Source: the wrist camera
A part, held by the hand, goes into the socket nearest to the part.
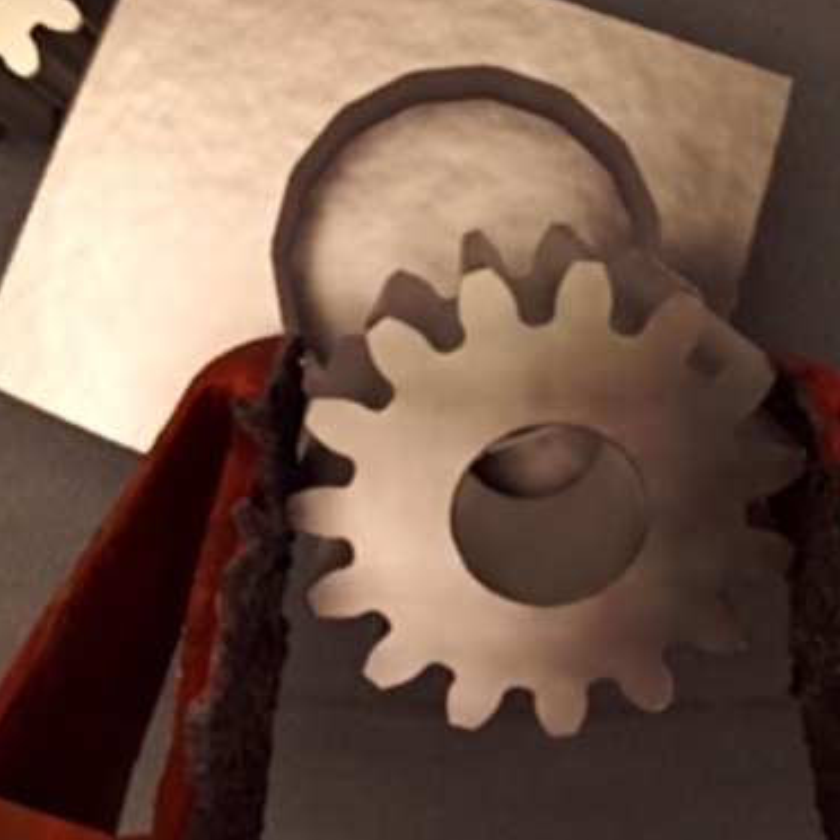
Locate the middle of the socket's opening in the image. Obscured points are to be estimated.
(467, 253)

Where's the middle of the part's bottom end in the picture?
(530, 428)

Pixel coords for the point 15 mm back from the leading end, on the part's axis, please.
(541, 475)

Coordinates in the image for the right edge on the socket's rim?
(663, 251)

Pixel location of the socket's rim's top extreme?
(465, 63)

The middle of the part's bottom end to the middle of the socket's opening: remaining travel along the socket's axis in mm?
Can't tell exactly when looking along the axis: probably 0 to 13 mm. A look from the side would help.

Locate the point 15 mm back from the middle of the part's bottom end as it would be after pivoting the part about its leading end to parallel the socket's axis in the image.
(543, 434)

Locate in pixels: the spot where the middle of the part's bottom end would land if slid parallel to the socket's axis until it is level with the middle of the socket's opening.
(525, 426)

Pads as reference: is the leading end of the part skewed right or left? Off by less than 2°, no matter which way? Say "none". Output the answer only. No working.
none

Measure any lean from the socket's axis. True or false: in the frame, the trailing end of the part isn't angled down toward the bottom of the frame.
False

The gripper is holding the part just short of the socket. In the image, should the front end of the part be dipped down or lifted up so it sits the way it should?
down

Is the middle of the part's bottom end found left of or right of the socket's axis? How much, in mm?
6.2 mm right

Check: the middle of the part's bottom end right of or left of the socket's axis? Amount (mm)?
6.2 mm right

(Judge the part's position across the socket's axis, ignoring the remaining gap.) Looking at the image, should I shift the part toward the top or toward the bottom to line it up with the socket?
Shift it toward the top of the image.

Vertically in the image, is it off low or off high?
Low

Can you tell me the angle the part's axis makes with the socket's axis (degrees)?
14
